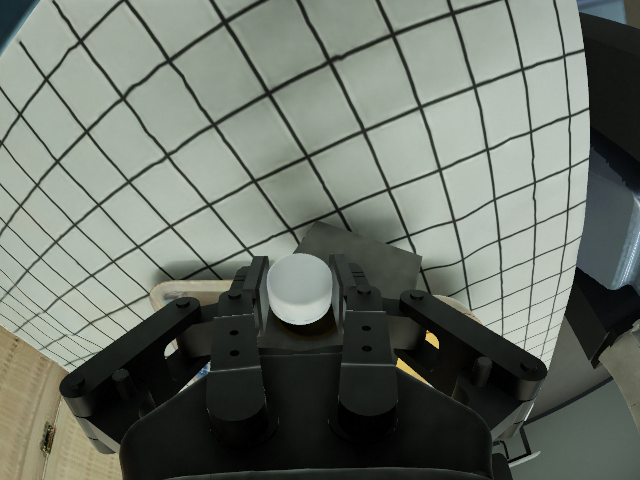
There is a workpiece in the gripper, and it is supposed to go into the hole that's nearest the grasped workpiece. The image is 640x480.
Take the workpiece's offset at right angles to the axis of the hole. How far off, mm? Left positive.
4.8 mm
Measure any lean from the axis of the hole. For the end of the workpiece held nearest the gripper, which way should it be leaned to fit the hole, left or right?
right
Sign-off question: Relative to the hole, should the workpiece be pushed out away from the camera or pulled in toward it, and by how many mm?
Out away from the camera, 2.8 mm
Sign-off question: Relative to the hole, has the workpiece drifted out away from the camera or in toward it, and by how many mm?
In toward the camera, 2.8 mm
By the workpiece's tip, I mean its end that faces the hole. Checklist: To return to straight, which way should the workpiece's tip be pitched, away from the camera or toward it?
The tip should be pitched 7° toward the camera.
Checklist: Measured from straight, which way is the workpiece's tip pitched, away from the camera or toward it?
The tip is pitched 7° away from the camera.
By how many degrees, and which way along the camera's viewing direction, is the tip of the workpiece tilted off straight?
7° away from the camera
